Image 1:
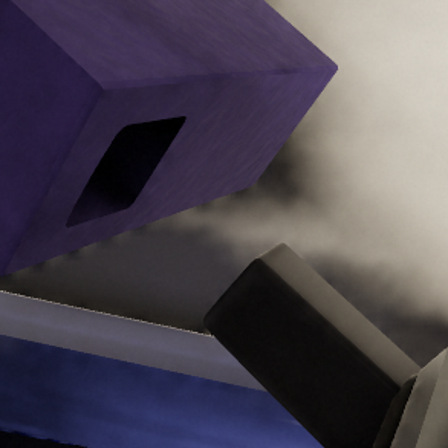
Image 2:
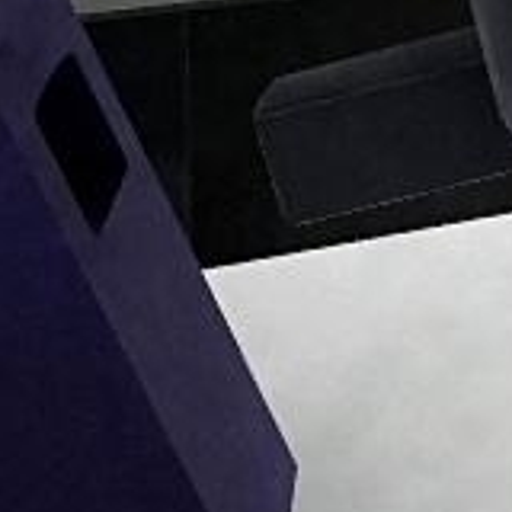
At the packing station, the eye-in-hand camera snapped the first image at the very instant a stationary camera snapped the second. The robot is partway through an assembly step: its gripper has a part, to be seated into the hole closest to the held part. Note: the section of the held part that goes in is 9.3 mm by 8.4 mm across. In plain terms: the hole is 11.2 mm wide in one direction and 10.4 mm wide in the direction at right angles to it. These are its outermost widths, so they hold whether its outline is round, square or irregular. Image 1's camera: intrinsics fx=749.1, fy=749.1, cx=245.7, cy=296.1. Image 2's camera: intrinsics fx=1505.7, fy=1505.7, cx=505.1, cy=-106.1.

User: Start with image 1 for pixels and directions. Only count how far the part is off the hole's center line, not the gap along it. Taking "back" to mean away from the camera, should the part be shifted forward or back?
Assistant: forward
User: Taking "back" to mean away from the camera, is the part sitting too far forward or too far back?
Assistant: too far back
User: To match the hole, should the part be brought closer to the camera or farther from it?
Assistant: Closer
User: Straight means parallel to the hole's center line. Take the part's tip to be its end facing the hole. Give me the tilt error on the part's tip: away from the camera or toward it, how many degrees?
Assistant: Toward the camera, 5°
